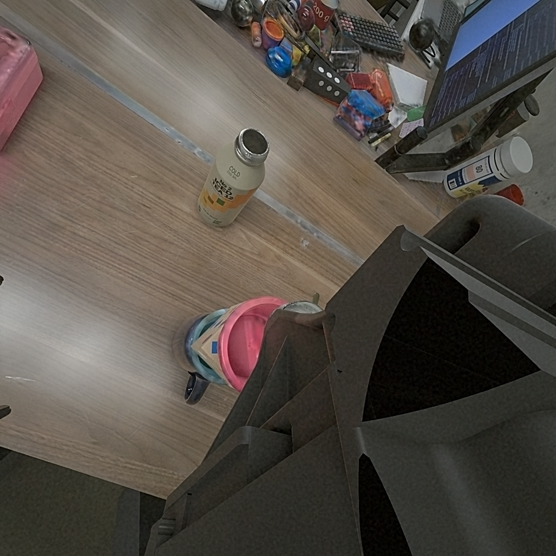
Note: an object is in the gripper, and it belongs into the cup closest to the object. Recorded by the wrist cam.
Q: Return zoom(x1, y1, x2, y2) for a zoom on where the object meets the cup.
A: zoom(170, 220, 360, 410)
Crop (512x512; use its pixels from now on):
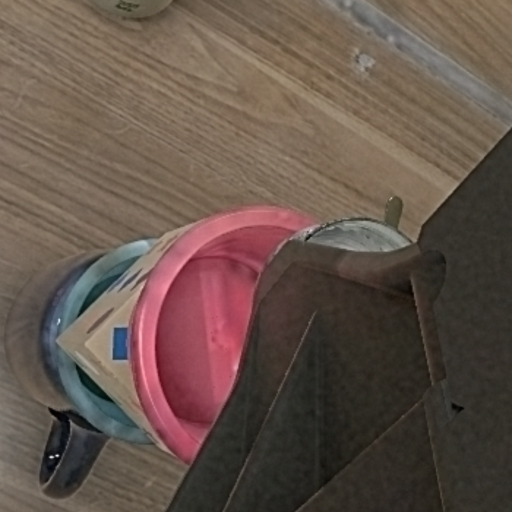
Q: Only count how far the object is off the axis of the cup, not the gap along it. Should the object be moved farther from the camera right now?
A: Yes
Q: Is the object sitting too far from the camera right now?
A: No
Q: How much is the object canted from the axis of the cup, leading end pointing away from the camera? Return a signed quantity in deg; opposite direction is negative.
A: 1
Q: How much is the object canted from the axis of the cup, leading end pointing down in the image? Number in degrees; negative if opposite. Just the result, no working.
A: -2
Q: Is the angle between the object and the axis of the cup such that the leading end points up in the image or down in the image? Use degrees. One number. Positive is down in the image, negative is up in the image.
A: -2
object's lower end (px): (329, 311)
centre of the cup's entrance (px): (269, 341)
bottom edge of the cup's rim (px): (266, 464)
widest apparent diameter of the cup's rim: 239 px
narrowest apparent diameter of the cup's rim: 212 px
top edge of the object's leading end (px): (330, 225)
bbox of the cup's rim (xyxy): [156, 226, 368, 464]
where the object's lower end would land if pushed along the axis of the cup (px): (259, 313)
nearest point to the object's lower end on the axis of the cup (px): (340, 345)
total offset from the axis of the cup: 7.6 mm
